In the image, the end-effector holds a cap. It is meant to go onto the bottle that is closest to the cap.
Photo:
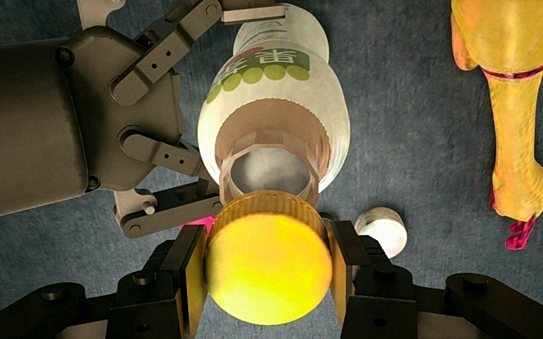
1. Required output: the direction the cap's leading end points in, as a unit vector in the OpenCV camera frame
[0.01, -0.35, 0.94]
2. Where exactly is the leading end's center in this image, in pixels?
(268,244)
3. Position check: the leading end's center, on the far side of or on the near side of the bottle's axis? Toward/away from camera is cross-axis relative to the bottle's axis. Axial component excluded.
far side
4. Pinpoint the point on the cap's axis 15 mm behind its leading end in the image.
(267,269)
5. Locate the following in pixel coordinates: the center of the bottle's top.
(269,189)
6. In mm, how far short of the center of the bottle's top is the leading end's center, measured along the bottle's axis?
10 mm
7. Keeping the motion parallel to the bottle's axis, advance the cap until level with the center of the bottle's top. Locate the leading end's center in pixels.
(268,228)
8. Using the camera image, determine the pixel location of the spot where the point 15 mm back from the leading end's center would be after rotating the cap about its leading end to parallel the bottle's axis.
(267,273)
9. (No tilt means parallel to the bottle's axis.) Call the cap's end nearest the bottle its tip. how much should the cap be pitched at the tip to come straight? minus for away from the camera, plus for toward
+5.4°
